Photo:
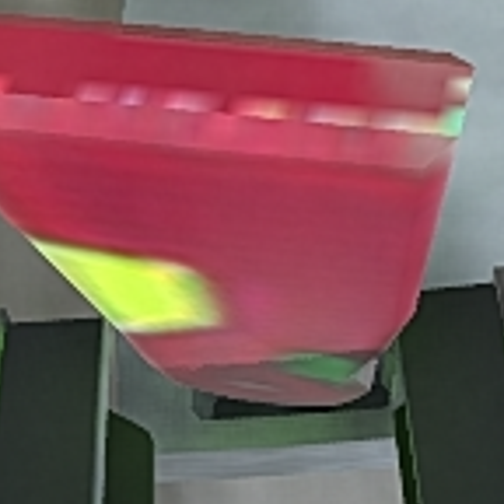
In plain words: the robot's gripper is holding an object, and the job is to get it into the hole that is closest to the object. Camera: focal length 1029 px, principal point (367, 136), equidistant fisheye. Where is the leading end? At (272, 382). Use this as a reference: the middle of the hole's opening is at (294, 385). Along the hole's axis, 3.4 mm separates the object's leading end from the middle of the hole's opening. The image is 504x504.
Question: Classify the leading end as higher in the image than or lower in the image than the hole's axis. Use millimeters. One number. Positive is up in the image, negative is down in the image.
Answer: -0.5
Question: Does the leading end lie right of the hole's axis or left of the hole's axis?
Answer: left
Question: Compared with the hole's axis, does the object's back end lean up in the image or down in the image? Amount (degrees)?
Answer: 3° down
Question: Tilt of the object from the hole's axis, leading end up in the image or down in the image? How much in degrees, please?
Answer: 3° up
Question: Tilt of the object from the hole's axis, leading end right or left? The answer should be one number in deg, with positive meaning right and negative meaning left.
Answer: 0
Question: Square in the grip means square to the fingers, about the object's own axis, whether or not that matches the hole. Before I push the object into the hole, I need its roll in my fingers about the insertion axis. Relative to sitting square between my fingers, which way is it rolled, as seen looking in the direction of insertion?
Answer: Clockwise
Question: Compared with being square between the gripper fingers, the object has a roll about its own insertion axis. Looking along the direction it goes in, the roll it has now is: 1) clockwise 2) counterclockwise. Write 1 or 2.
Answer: 1
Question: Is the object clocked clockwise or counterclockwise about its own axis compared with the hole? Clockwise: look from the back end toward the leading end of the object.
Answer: clockwise
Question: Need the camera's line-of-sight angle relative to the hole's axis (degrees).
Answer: 13
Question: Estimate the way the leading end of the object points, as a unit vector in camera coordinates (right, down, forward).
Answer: [-0.02, 0.39, 0.92]
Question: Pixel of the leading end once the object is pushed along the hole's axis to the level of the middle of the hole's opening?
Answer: (274, 389)
